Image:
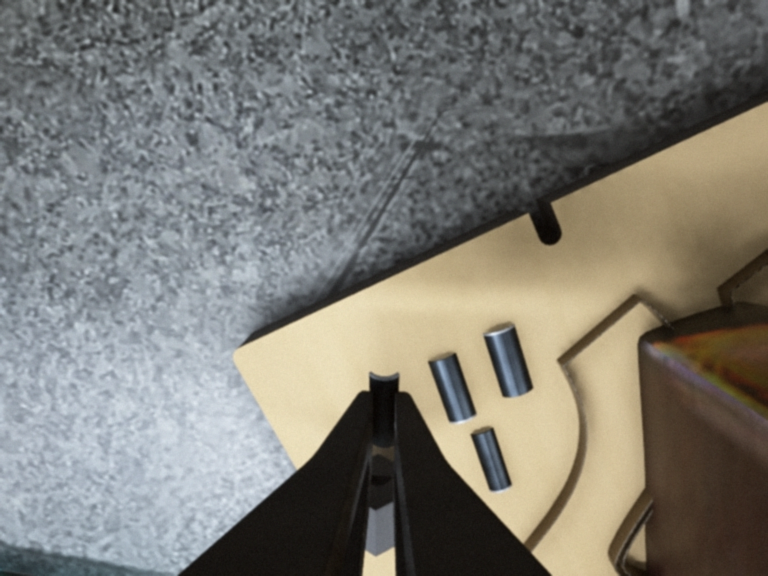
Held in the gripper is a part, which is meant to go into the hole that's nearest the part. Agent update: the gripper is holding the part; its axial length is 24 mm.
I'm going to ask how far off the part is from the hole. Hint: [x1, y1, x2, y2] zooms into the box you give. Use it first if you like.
[290, 340, 480, 530]
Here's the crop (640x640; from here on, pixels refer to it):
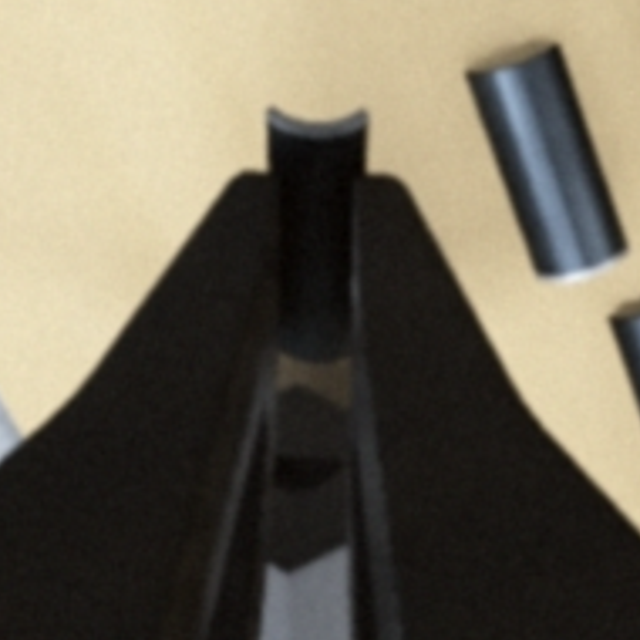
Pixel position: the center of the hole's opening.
(292, 473)
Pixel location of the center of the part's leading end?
(316, 351)
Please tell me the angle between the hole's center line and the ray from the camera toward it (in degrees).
34.0
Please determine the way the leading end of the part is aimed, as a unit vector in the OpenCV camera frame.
[0.00, 0.82, 0.57]
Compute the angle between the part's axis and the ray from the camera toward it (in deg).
37.2
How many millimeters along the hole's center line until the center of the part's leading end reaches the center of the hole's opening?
8.3 mm
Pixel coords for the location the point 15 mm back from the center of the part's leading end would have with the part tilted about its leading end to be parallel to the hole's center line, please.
(317, 211)
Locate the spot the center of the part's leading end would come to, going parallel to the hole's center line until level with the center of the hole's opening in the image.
(316, 422)
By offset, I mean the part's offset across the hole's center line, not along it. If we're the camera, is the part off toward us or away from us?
away from us
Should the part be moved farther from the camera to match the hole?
No
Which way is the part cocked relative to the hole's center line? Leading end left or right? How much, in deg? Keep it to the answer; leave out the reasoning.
0.1° right
